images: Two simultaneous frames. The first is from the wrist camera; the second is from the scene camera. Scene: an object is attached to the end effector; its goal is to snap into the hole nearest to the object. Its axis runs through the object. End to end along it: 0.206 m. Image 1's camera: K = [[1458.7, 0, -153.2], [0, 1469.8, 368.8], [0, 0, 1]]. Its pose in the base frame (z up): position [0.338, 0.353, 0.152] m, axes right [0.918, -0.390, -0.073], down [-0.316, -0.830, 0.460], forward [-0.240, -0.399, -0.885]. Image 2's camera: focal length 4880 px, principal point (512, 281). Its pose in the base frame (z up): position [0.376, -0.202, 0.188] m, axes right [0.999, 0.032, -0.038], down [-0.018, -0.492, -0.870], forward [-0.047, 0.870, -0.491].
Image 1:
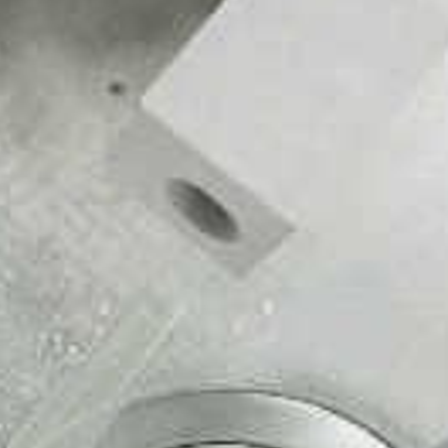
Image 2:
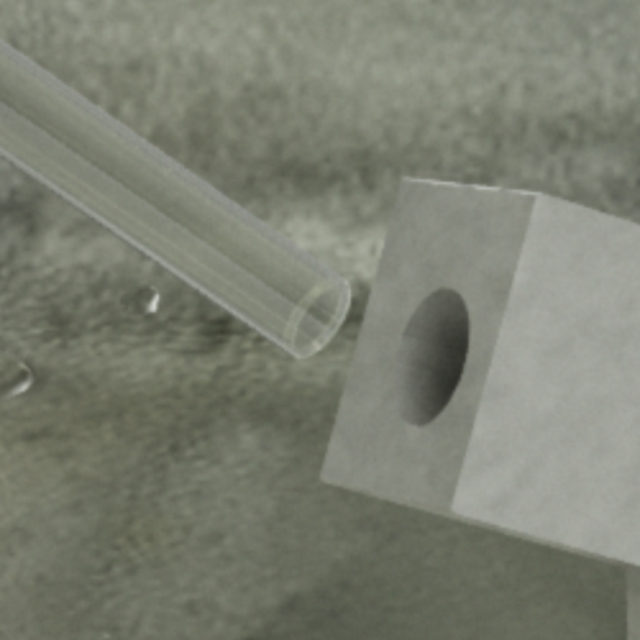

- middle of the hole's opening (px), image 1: (201, 210)
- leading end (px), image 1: (162, 305)
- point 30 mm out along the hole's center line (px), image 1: (87, 346)
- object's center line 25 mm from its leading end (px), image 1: (78, 412)
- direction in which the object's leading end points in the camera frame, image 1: [0.62, -0.69, 0.39]
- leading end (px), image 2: (320, 319)
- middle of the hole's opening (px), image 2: (431, 356)
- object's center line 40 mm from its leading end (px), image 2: (31, 120)
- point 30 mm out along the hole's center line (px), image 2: (192, 284)
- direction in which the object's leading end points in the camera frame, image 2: [0.72, 0.51, 0.46]
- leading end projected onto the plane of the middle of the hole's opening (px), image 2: (453, 359)
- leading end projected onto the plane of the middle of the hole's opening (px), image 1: (225, 229)
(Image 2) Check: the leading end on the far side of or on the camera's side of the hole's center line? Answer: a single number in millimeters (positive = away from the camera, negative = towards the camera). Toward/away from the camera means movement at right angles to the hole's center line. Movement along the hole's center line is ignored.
-5
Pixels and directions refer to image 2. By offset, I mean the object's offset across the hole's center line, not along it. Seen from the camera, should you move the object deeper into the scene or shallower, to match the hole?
Deeper
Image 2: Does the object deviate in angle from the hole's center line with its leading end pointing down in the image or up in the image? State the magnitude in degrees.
down, 16°
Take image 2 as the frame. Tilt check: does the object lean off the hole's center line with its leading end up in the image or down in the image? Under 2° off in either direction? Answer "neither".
down
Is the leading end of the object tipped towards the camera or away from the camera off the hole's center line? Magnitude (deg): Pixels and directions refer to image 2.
0°
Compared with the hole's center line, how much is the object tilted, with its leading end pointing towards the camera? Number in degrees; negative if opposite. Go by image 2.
0
